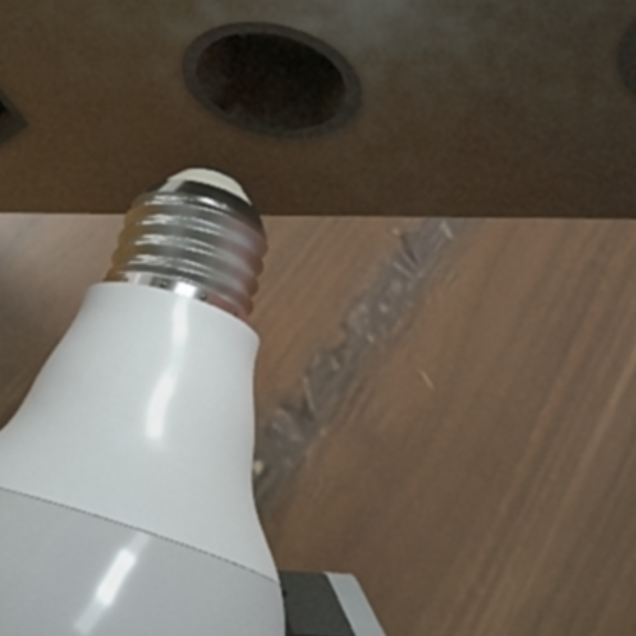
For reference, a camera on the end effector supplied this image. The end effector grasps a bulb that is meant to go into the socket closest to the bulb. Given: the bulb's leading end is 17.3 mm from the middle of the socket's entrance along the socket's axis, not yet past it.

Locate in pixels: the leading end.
(213, 174)
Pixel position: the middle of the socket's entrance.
(269, 84)
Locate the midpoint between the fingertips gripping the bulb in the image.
(73, 582)
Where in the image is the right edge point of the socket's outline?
(344, 103)
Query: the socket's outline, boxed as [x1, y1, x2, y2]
[195, 32, 346, 129]
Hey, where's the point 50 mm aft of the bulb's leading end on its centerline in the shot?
(132, 452)
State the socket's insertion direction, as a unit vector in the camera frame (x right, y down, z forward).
[0.27, -0.83, 0.49]
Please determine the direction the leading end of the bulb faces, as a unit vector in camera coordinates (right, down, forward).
[0.28, -0.87, 0.39]
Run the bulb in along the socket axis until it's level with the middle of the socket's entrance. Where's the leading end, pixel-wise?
(235, 97)
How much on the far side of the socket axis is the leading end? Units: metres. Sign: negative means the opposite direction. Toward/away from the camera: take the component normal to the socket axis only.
0.0067
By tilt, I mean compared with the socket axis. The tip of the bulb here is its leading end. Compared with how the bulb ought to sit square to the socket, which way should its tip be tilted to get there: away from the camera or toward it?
Away from the camera
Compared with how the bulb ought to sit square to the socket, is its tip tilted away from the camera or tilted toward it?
Toward it
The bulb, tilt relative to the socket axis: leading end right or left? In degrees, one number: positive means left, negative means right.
-1
